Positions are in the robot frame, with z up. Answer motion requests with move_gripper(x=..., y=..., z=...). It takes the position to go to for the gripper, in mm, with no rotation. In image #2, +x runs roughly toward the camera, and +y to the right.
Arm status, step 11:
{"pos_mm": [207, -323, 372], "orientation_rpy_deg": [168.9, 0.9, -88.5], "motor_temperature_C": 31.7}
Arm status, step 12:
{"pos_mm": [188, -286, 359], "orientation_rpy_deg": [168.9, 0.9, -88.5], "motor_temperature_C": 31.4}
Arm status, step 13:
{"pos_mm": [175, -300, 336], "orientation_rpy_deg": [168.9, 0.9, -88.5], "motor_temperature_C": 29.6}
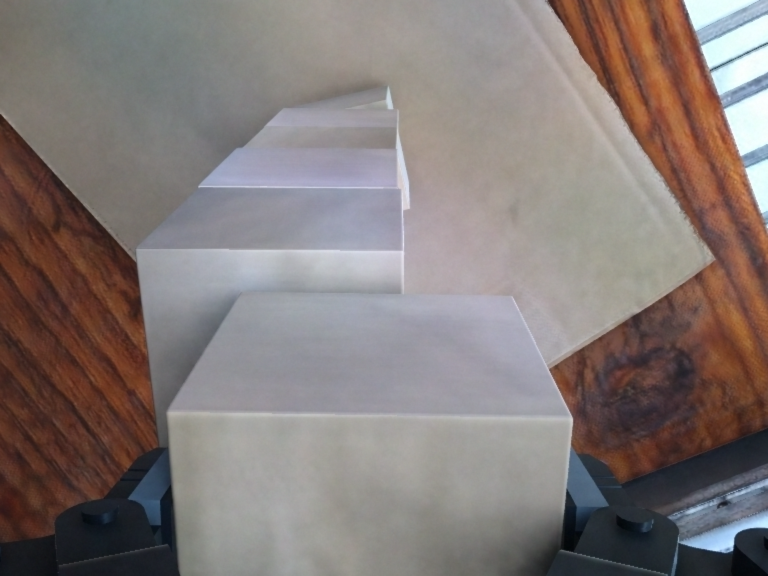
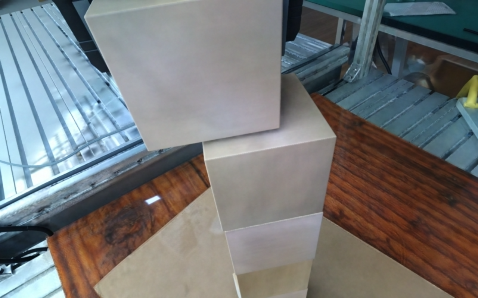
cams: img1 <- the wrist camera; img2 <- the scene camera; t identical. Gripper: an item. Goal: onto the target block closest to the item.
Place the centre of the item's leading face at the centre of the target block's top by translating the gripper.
move_gripper(x=183, y=-276, z=332)
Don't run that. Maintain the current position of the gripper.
move_gripper(x=175, y=-300, z=336)
